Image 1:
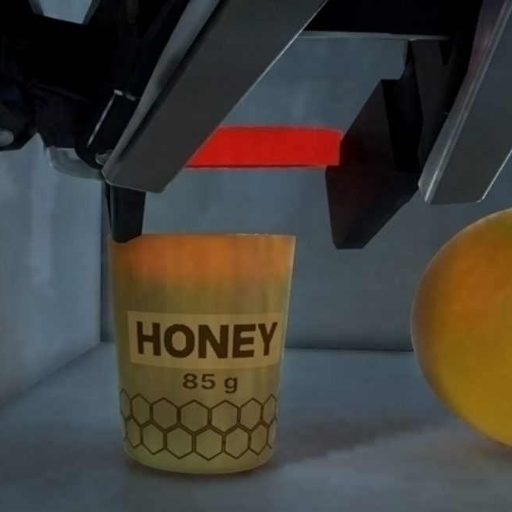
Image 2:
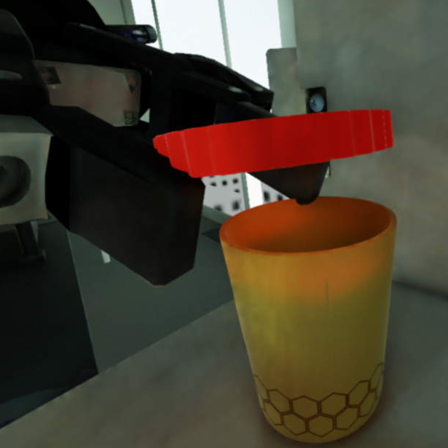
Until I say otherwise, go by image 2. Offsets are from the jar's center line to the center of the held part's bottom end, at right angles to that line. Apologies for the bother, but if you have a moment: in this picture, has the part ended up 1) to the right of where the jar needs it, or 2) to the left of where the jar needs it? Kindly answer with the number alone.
2

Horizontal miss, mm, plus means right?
-5.1 mm

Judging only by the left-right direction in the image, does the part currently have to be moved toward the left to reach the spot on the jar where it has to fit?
No

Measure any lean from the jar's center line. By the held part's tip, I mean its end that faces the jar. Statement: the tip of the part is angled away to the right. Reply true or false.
true

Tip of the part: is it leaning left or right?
Right.

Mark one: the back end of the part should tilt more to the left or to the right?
right

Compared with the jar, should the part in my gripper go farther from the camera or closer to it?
It should go farther from the camera.

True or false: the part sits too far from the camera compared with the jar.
False

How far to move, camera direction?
5.4 mm away from the camera.

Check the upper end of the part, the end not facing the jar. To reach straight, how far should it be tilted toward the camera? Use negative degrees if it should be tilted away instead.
4°

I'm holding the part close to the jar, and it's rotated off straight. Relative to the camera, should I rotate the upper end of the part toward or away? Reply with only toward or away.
toward
